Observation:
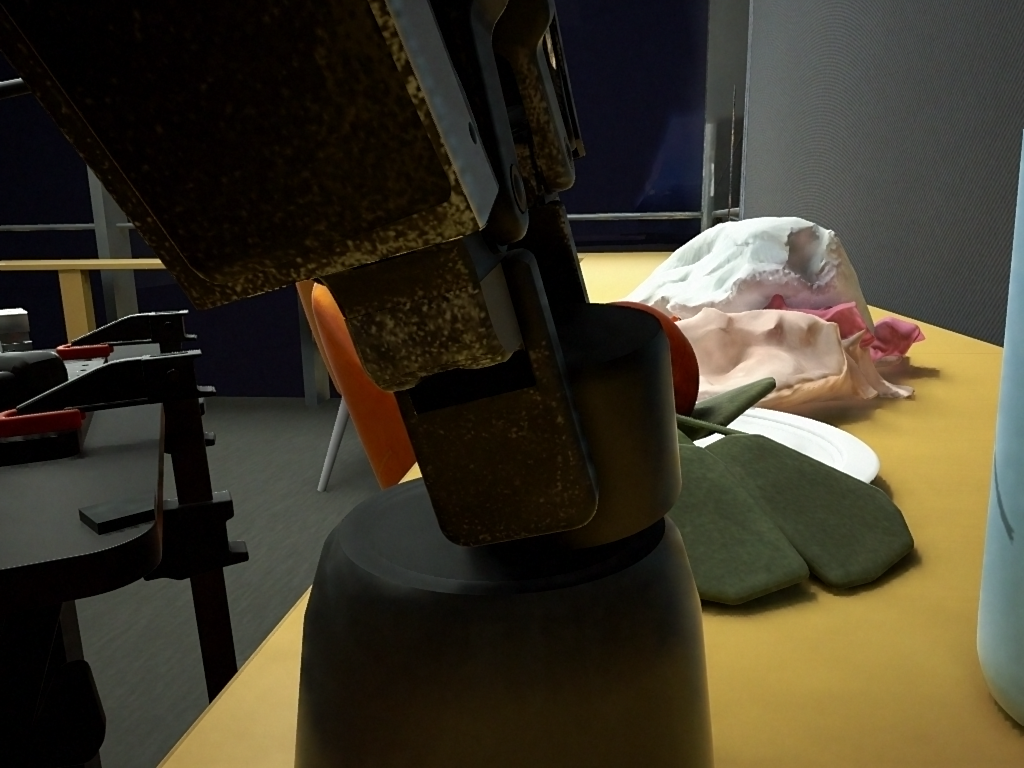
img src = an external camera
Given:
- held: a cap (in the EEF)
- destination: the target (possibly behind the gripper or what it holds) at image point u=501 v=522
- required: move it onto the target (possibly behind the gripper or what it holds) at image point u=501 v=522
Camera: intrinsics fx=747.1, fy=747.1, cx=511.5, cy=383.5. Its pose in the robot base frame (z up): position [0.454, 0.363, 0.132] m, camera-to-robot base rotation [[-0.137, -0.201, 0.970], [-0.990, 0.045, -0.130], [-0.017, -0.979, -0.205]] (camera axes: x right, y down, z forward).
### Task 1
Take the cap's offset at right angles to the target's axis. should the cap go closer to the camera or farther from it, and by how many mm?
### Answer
farther from the camera, 1 mm
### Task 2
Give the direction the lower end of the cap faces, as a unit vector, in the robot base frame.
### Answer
[0.12, -0.14, -0.98]
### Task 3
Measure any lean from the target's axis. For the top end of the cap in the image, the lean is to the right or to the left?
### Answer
left
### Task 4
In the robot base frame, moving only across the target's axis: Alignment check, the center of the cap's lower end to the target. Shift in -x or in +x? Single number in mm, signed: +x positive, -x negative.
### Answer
3
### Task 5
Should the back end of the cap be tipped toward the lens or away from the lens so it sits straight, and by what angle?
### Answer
Away from the lens, 8°
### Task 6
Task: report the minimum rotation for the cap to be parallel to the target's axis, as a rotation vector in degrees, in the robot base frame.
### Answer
[8, 7, 0]
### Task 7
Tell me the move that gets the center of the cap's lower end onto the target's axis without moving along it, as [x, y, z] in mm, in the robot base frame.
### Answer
[2.6, 10.9, 0.0]
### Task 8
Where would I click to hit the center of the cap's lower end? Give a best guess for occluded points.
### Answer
[567, 488]
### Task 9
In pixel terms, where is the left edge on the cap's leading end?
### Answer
[456, 500]
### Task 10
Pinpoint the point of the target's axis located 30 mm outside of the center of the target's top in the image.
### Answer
[497, 348]
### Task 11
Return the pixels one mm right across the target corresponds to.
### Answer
5.9
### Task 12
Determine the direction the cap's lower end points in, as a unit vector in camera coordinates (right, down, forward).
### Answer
[0.14, 0.93, 0.34]
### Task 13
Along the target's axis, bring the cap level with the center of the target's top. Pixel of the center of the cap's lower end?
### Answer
[567, 523]
